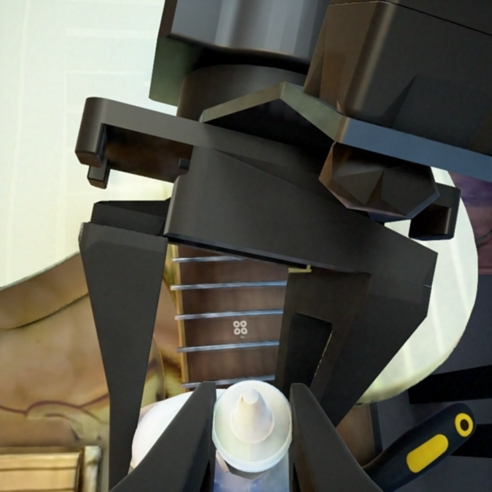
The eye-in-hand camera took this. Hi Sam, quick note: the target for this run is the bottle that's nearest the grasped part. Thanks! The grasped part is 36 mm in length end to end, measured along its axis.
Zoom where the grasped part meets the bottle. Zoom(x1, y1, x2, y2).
zoom(140, 232, 400, 492)
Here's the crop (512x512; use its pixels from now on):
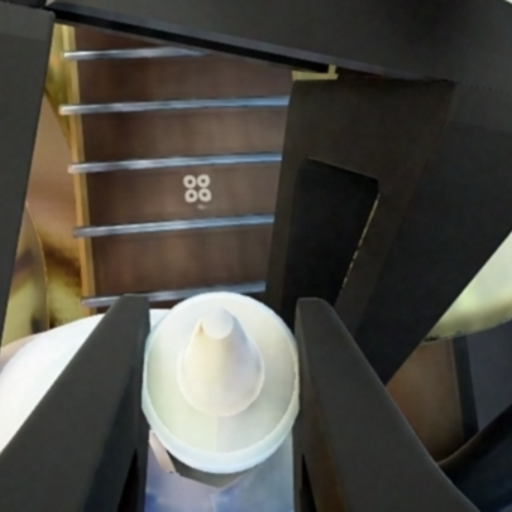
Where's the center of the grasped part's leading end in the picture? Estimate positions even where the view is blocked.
(221, 389)
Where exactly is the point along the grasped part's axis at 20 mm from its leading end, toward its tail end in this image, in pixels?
(219, 357)
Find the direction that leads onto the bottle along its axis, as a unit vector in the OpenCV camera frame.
[-0.26, 0.32, 0.91]
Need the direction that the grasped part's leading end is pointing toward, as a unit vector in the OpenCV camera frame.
[0.02, 0.45, 0.89]
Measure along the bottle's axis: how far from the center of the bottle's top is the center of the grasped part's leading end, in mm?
4 mm
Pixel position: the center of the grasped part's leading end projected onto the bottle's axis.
(224, 426)
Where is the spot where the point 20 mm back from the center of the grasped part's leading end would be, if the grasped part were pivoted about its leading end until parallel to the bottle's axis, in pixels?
(282, 388)
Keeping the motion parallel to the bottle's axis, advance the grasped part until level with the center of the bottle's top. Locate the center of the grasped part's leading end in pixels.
(211, 389)
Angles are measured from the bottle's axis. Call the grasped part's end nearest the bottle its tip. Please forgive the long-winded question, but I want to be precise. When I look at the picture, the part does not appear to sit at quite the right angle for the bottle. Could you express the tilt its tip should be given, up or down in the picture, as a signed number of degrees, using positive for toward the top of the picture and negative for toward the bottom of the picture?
+7°
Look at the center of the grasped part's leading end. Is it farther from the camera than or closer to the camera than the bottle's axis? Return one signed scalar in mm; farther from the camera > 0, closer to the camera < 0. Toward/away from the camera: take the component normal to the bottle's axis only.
-1
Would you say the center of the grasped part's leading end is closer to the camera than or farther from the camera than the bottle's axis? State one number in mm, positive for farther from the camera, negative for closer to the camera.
-1
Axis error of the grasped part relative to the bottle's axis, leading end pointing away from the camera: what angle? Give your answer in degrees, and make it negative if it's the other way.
17
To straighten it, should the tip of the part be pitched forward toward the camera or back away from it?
The tip should be pitched forward toward the camera.
